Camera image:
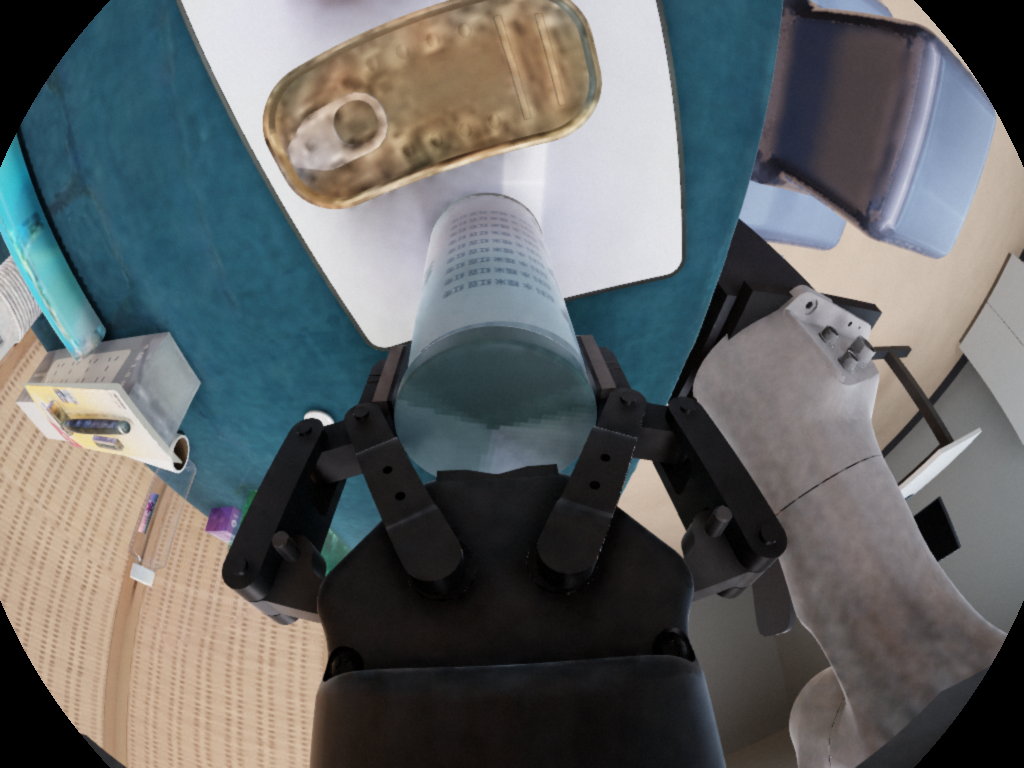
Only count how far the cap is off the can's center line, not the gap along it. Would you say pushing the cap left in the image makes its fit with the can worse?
Yes
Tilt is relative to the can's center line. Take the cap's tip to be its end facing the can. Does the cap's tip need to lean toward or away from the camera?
It needs to lean toward the camera.
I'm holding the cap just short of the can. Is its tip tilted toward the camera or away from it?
Away from the camera.
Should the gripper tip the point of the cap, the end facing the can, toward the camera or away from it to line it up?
Toward the camera
